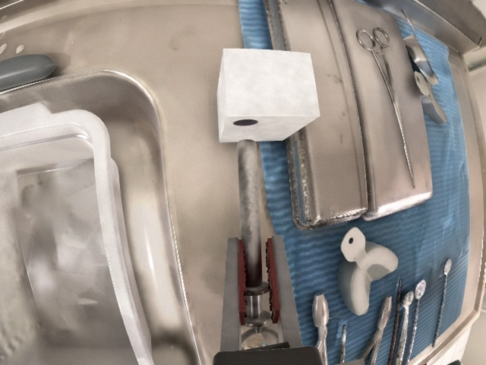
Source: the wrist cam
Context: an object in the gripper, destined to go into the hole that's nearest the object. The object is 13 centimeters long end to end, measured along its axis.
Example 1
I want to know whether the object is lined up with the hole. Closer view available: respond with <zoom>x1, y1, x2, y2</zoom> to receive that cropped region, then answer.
<zoom>190, 90, 320, 220</zoom>
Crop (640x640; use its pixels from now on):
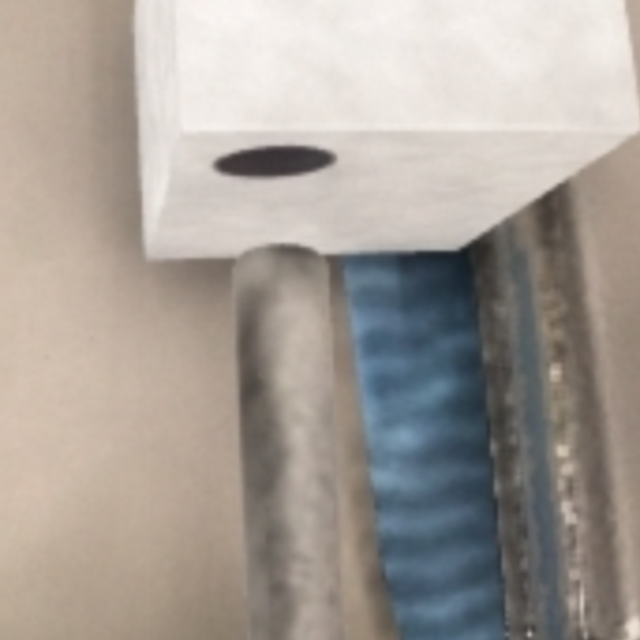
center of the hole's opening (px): [274, 162]
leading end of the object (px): [278, 251]
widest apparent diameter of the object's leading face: 93 px
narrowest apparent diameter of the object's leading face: 25 px
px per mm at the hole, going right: 9.9
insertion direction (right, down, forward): [-0.07, -1.00, 0.03]
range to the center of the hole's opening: 12.4 cm
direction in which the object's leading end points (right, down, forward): [-0.06, -0.99, 0.11]
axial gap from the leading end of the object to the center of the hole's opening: 8 mm
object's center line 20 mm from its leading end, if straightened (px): [291, 439]
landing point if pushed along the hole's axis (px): [274, 182]
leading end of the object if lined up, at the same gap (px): [279, 236]
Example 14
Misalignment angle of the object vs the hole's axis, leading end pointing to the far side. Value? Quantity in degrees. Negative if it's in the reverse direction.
5
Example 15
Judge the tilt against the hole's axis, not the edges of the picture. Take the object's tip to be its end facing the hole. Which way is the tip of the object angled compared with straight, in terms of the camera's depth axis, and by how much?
Away from the camera, 5°
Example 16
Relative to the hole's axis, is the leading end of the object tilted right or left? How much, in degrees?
0 deg
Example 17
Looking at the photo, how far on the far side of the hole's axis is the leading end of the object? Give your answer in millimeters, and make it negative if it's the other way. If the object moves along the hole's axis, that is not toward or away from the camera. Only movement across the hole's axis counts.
8
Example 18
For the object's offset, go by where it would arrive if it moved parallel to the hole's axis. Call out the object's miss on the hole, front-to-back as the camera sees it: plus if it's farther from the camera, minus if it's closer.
+8 mm
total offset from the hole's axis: 8 mm
